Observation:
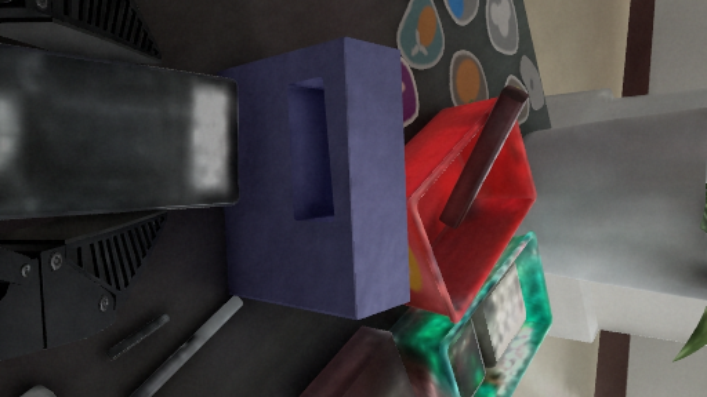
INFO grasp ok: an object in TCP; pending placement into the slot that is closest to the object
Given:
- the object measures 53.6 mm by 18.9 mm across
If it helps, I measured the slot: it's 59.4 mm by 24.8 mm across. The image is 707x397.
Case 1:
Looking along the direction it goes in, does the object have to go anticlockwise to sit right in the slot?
Yes

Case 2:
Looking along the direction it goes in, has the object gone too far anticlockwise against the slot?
No

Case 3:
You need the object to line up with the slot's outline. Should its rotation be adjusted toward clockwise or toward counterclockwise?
It should be adjusted toward counterclockwise.

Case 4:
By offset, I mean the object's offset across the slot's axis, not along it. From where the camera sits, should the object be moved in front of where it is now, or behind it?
in front

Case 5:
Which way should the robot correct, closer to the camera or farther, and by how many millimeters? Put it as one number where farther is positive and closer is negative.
-33.2 mm

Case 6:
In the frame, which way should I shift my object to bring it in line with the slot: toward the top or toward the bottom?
bottom

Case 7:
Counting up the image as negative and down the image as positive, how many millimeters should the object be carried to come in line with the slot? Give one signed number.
+3.3 mm

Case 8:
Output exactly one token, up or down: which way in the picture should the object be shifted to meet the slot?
down
